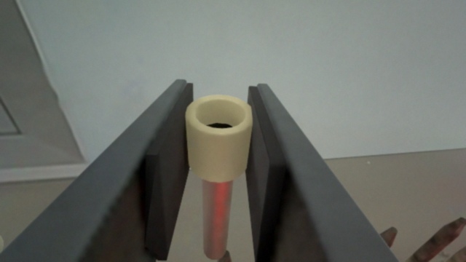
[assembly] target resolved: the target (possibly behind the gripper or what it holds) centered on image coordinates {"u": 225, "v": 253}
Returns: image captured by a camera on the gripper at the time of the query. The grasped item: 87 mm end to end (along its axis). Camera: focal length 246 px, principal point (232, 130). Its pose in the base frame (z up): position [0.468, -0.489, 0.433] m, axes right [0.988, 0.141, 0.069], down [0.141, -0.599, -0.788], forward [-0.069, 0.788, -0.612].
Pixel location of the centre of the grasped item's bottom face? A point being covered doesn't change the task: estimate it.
(215, 248)

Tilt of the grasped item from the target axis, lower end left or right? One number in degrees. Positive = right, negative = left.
0

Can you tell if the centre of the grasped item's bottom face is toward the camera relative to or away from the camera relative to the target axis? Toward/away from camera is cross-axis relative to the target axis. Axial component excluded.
away

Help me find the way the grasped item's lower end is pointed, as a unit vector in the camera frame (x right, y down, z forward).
[-0.07, 0.78, 0.62]

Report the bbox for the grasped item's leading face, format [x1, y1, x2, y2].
[203, 237, 226, 259]

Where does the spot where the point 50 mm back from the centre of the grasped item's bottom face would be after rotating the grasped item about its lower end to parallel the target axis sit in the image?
(218, 186)

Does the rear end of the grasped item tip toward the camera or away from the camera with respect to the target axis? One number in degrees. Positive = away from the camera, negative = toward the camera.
-1

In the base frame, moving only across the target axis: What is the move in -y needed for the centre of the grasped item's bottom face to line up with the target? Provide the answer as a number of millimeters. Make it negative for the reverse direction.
1

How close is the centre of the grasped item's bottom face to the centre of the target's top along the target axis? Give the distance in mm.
2 mm

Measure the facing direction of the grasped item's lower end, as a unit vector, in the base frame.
[0.00, 0.01, -1.00]

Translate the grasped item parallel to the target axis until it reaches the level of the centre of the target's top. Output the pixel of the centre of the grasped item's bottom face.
(214, 249)

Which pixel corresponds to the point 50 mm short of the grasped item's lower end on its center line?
(217, 187)

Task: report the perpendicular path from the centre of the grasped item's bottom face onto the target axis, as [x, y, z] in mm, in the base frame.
[5.9, -1.0, 0.0]

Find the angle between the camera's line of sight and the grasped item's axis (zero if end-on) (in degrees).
26 deg

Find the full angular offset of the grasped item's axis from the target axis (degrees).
1 deg
